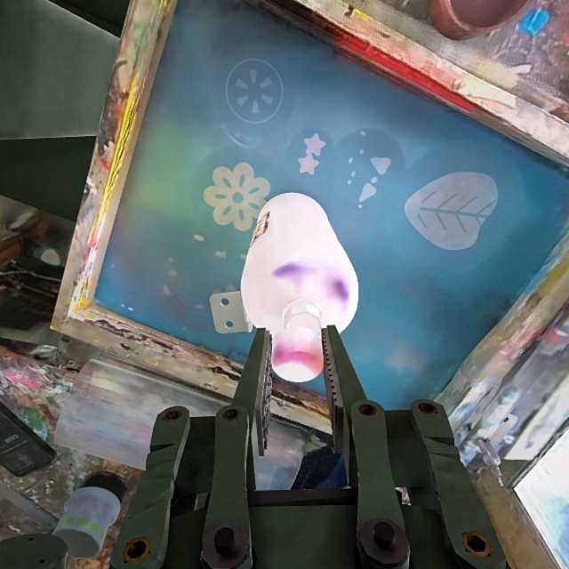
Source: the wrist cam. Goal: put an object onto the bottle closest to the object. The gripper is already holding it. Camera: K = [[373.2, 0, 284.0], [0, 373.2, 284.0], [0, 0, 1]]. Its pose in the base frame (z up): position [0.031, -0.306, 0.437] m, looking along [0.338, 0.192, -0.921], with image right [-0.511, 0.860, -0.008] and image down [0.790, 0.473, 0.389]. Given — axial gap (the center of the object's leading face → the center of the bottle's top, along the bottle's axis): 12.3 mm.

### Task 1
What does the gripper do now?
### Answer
Tilt the object's back end 14° closer to the camera, pivoting on its leading end. Shift the object 4.0 mm right and 3.0 mm closer to the camera. Then push it straight on.

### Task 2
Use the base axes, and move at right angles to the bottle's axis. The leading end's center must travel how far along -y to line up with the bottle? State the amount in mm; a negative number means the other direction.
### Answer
-1.6

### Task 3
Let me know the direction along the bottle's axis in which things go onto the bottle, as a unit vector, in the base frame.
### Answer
[0.00, 0.00, -1.00]

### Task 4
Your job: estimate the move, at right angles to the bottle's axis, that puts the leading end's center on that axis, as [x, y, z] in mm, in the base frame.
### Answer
[-4.8, 1.6, 0.0]
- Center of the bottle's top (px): (303, 328)
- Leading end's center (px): (296, 344)
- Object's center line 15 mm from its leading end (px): (297, 366)
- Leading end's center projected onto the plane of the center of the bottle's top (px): (296, 333)
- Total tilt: 14°
